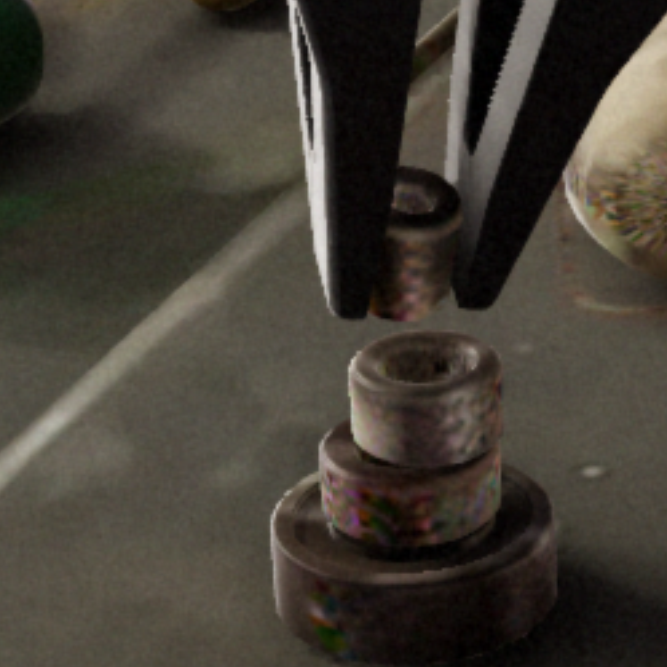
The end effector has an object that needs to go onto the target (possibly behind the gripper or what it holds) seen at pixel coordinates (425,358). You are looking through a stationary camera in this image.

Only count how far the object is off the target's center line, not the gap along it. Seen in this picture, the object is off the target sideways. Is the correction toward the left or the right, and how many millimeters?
Toward the right, 3 mm
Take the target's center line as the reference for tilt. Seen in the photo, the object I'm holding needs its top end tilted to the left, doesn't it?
Yes
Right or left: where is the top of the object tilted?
right
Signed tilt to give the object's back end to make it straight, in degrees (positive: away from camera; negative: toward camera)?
+14°
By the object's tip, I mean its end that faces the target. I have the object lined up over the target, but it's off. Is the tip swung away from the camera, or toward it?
Away from the camera.
